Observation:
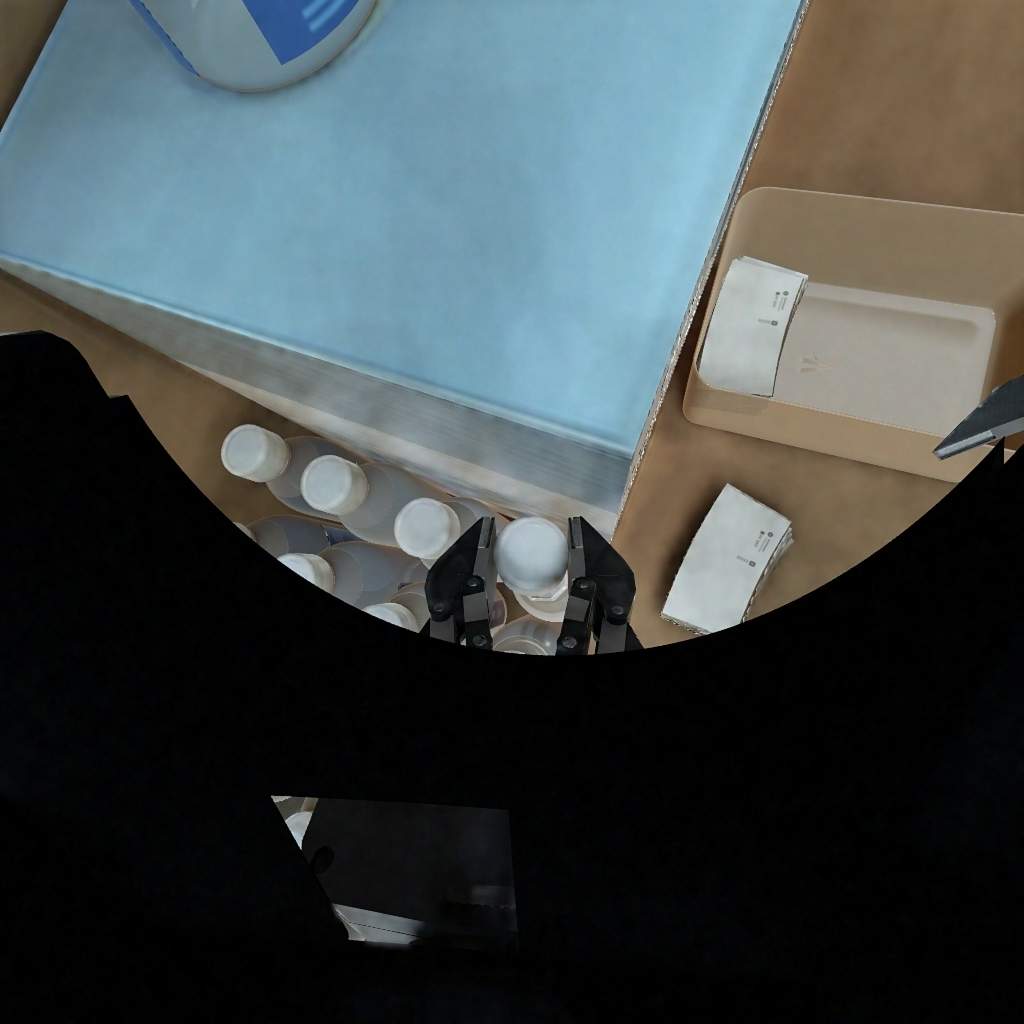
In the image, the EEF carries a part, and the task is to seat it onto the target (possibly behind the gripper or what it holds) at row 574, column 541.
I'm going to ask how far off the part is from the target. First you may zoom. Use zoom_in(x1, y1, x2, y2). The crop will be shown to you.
zoom_in(460, 500, 580, 620)
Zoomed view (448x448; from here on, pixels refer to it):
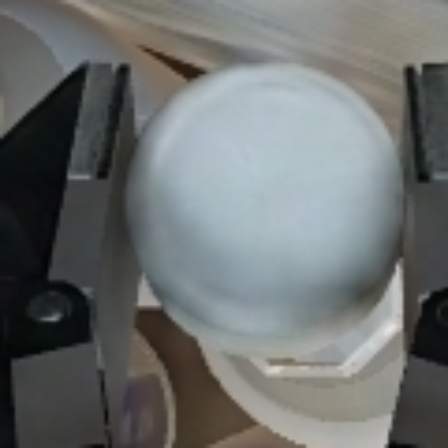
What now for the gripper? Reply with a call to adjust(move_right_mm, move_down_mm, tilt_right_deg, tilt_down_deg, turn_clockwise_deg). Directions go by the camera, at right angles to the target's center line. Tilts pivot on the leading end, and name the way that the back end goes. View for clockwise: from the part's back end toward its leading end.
adjust(1.9, 6.1, -7, 9, 0)
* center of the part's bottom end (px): (268, 224)
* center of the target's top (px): (305, 278)
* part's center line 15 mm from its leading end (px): (264, 196)
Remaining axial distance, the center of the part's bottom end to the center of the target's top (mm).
Can't tell exactly when looking along the axis: roughly 15 to 38 mm. A side view would help.
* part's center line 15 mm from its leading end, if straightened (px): (248, 217)
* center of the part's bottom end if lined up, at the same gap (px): (284, 275)
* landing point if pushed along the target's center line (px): (290, 231)
